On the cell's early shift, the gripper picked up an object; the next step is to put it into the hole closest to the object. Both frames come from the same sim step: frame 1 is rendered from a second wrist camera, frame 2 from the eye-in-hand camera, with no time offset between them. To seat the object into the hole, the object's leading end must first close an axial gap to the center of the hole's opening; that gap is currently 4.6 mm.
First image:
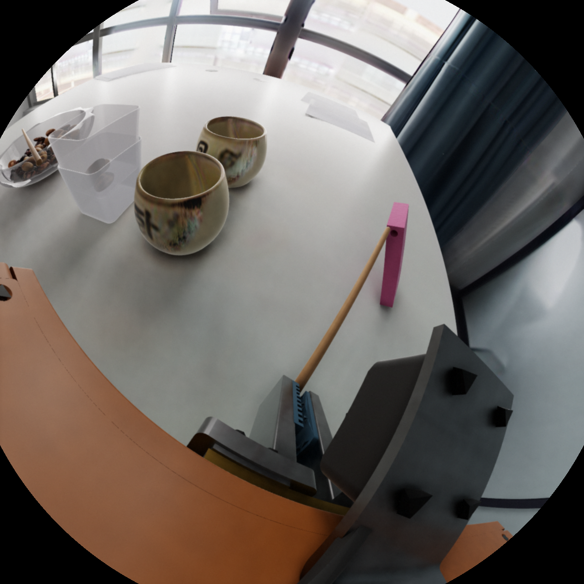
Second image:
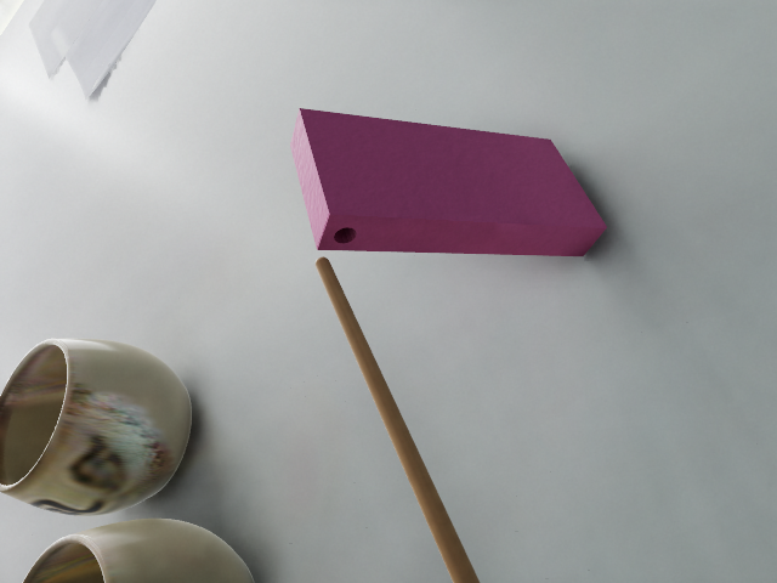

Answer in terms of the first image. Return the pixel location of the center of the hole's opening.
(394, 233)
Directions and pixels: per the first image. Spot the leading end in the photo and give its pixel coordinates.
(388, 227)
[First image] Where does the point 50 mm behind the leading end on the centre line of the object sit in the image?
(360, 282)
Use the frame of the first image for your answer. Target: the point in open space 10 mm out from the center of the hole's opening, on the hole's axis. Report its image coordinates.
(392, 240)
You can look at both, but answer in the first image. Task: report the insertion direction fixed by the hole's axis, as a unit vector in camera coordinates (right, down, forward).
[0.47, -0.70, 0.54]
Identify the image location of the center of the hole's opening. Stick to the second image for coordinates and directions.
(345, 235)
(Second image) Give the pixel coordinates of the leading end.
(319, 258)
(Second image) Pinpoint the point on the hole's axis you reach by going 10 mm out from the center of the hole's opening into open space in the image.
(353, 264)
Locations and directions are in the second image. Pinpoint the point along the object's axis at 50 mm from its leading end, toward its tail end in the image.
(402, 441)
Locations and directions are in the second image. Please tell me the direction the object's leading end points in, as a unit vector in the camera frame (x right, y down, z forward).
[-0.41, -0.85, 0.32]
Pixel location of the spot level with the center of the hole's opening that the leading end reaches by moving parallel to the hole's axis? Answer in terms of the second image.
(316, 244)
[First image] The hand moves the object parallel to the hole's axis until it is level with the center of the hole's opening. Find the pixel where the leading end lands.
(389, 224)
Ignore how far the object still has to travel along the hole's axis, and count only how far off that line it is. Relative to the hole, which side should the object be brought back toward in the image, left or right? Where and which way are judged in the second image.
Right
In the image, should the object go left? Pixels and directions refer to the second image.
No
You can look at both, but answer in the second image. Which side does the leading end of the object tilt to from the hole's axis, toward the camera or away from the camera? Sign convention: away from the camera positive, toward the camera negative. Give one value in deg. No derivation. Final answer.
-15
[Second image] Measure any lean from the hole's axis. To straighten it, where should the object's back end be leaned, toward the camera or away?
It should be leaned toward the camera.
